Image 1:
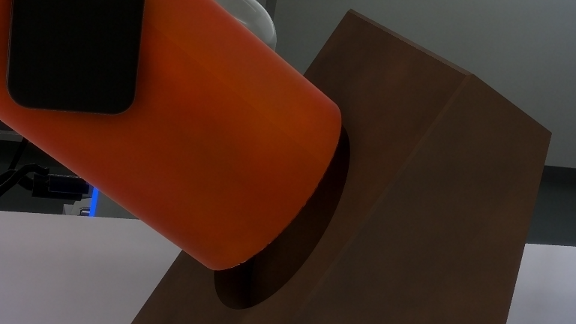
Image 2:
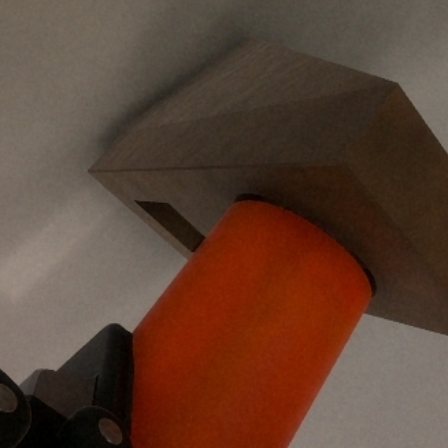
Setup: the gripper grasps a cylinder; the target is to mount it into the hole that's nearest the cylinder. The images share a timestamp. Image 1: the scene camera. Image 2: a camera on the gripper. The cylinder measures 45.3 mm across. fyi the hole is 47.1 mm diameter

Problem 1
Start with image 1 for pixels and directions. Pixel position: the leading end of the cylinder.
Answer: (269, 183)

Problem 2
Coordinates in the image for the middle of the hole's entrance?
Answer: (278, 210)

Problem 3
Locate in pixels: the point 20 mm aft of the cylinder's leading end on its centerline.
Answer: (200, 129)

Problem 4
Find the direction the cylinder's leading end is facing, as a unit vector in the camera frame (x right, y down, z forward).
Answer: [0.73, 0.58, 0.37]

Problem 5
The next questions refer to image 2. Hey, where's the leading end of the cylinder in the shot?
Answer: (297, 257)

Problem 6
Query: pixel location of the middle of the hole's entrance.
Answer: (302, 248)

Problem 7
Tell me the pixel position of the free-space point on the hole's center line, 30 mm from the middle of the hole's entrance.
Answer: (241, 339)

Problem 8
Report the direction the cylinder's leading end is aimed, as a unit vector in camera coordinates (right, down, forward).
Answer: [0.51, -0.72, 0.47]

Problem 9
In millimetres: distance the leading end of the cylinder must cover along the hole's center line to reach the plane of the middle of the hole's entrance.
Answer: 4.3 mm

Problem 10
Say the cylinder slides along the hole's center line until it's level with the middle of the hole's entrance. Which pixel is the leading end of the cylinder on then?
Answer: (305, 244)

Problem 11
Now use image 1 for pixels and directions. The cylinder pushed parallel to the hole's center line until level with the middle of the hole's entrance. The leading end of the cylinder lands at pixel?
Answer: (284, 192)

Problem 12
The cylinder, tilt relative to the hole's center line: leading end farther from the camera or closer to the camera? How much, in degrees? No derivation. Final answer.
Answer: 2° closer

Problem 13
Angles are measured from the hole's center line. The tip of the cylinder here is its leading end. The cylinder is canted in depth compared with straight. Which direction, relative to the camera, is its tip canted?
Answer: Toward the camera

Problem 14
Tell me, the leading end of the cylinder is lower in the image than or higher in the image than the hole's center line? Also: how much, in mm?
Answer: 4.1 mm higher

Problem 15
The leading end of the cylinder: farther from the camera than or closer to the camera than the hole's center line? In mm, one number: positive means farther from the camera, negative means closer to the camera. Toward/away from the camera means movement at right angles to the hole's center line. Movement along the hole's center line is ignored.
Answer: +1.7

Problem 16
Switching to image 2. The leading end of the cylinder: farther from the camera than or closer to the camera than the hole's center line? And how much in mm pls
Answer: 4.4 mm closer

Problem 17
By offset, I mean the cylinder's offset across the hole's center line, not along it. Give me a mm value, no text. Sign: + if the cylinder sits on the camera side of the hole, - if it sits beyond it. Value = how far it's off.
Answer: 4.4
